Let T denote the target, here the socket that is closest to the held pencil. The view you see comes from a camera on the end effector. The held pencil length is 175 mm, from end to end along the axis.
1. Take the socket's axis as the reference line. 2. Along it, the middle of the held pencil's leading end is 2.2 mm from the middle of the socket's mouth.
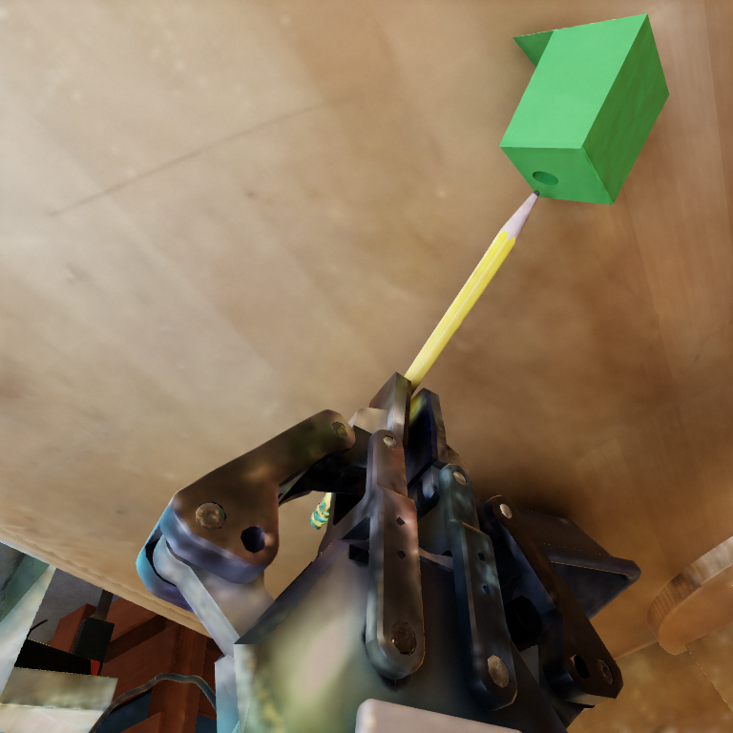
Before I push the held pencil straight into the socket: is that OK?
No. Swing the held pencil's tail end 9° right and 18° to the near side, pivoting on its leading end. Shift the held pencil 5 mm to the near side. Then guide it straight in.
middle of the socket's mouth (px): (545,178)
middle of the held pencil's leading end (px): (538,190)
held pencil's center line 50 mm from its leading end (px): (454,314)
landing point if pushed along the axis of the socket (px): (541,184)
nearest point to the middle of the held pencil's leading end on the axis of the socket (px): (542,184)
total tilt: 20°
